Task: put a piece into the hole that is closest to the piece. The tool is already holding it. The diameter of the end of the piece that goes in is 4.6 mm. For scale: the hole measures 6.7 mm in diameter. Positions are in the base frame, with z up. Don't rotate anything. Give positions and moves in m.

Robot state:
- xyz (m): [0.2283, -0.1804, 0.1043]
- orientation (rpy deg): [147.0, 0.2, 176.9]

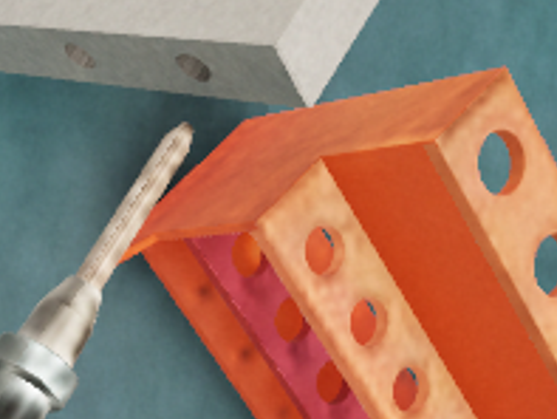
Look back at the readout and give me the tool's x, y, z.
[0.2283, -0.1804, 0.1043]
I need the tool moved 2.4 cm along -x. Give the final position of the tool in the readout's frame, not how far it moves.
[0.2043, -0.1804, 0.1043]
